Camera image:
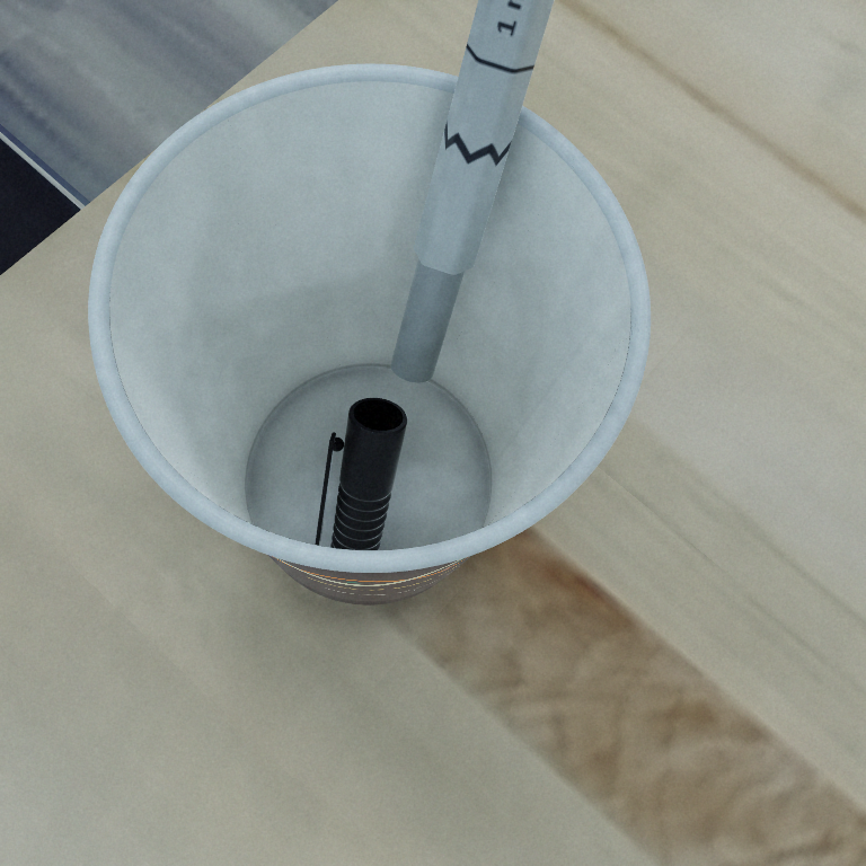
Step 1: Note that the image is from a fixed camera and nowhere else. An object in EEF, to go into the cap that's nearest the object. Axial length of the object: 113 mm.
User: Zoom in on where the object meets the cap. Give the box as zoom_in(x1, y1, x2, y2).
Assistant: zoom_in(290, 230, 580, 520)
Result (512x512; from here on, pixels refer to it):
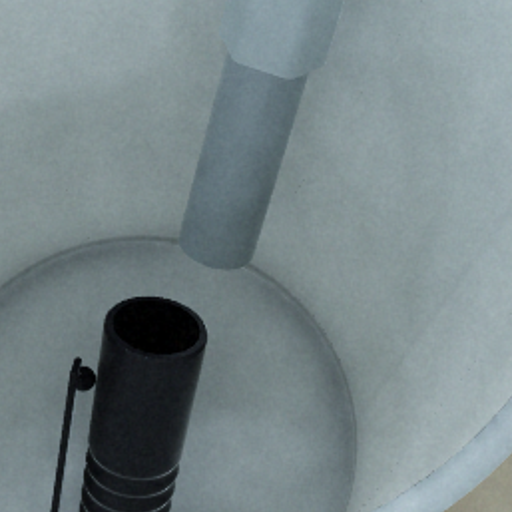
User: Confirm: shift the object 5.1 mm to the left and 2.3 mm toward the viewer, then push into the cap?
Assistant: Not yet. Swing the object's tail end 4 degrees to the left and 3 degrees away from the viewer, pivoting on its leading end. Then make that move, and guide it straight in.
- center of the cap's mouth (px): (156, 326)
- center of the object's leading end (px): (216, 244)
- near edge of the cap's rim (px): (151, 353)
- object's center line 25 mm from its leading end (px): (267, 61)
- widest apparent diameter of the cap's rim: 88 px
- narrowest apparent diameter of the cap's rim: 52 px
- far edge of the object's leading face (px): (220, 221)
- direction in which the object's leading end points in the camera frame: [-0.23, 0.73, 0.65]
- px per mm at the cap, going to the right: 8.5
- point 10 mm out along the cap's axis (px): (168, 257)
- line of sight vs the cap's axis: 53 degrees
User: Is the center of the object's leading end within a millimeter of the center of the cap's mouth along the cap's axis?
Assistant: no
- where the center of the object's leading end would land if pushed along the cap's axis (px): (201, 323)
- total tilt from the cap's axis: 5 degrees
